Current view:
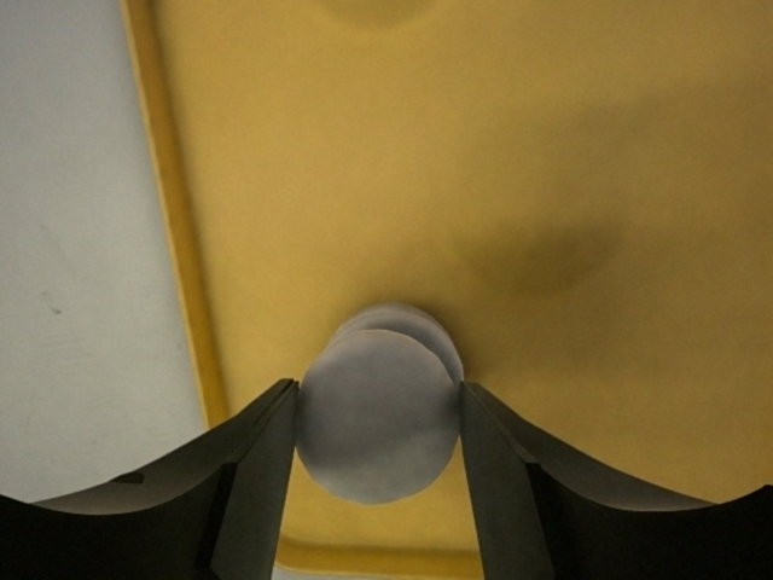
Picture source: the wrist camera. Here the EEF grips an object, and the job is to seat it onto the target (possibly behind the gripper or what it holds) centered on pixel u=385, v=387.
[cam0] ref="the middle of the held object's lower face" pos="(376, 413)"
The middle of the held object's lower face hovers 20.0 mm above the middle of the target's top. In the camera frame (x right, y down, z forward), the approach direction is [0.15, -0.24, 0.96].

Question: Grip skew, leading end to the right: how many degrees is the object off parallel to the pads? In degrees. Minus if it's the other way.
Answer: -2
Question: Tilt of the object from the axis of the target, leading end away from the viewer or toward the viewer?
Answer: Away
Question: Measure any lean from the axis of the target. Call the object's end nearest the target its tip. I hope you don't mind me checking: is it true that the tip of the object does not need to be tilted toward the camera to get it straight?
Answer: No
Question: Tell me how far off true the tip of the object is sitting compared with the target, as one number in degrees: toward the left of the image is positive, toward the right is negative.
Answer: 8°
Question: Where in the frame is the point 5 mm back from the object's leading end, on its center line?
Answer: (376, 418)
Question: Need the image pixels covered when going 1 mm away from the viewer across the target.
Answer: 2.5
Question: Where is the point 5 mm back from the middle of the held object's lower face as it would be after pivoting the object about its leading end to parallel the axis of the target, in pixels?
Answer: (373, 421)
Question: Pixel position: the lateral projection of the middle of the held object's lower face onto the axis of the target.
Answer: (375, 414)
